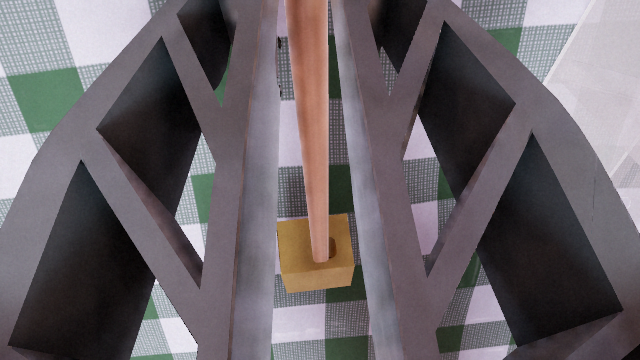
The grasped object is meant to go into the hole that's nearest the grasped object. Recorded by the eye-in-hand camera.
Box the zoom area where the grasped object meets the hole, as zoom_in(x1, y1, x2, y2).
zoom_in(270, 210, 370, 310)
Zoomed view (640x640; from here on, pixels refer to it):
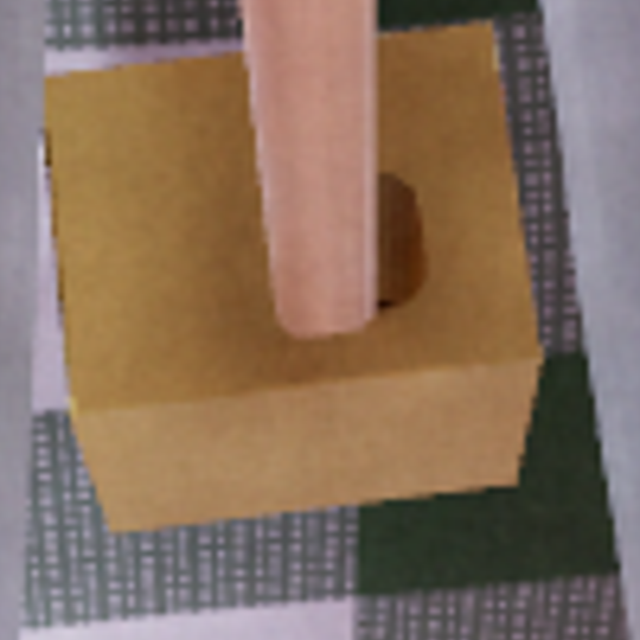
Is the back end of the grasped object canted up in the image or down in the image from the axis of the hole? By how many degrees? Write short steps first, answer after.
Leading end at (323, 290)
50 mm back along its center line: (307, 28)
If it were straight, that would be at (313, 29)
The difference has a component of 0.5 px up in the image
At about 19.96 px/mm, that's 0.5 / 19.96 = 0.0 mm
Its back end leans asin(0.0 / 50) = 0° that way
Answer: 0°
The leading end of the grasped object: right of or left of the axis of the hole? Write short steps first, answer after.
Leading end at (323, 290), hole at (352, 243)
Gap along the axis ≈ 2.9 mm
Pushed straight in, it lands at (323, 301)
Its miss has a component of 28.9 px left
Scale that way ≈ 16.23 px/mm
Offset = 28.9 / 16.23 = 1.8 mm
Answer: Left
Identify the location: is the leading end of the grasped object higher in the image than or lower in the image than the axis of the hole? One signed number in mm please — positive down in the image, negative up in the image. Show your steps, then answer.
Leading end at (323, 290), hole at (352, 243)
Gap along the axis ≈ 2.9 mm
Pushed straight in, it lands at (323, 301)
Its miss has a component of 58.3 px down in the image
Scale that way ≈ 15.85 px/mm
Offset = 58.3 / 15.85 = 3.7 mm
Answer: 3.7
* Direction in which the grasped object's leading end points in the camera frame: [0.02, 0.37, 0.93]
